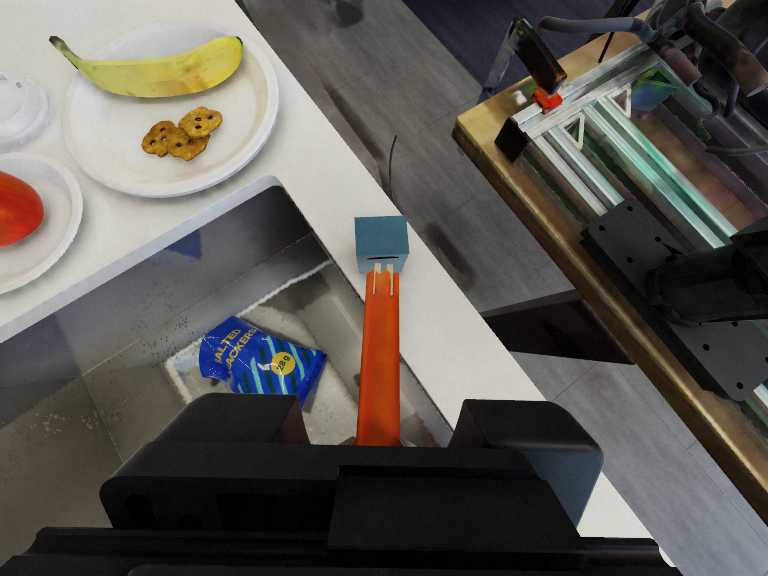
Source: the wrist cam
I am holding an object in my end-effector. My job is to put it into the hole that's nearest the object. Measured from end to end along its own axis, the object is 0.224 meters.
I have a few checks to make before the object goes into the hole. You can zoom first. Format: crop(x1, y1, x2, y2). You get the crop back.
crop(300, 230, 450, 380)
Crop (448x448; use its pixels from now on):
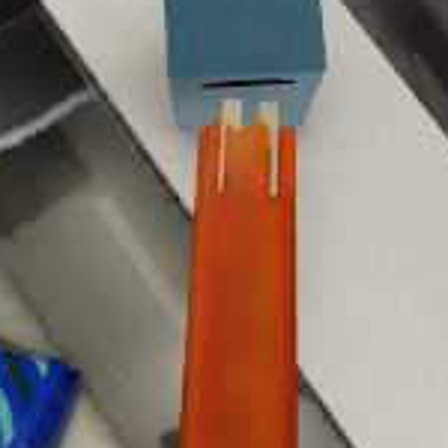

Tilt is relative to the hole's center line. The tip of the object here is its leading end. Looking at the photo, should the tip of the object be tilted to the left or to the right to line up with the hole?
To the left.

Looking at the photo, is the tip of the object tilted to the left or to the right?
To the right.

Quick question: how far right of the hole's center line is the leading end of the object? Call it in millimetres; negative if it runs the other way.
0

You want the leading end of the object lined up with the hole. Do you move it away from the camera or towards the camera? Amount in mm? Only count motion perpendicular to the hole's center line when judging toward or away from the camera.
Can't tell exactly from this view: somewhere between 3 mm towards and 9 mm away. I'd look again from closer, or from another side.

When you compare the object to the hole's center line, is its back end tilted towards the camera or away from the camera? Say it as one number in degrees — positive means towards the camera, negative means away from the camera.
17
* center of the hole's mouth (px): (248,83)
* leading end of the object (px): (250,103)
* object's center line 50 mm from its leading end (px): (244,278)
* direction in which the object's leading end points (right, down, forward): [0.03, -0.88, 0.47]
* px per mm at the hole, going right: 3.6
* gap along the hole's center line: 7 mm
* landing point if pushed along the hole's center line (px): (248,78)
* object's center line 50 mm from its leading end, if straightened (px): (263,289)
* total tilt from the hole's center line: 17°
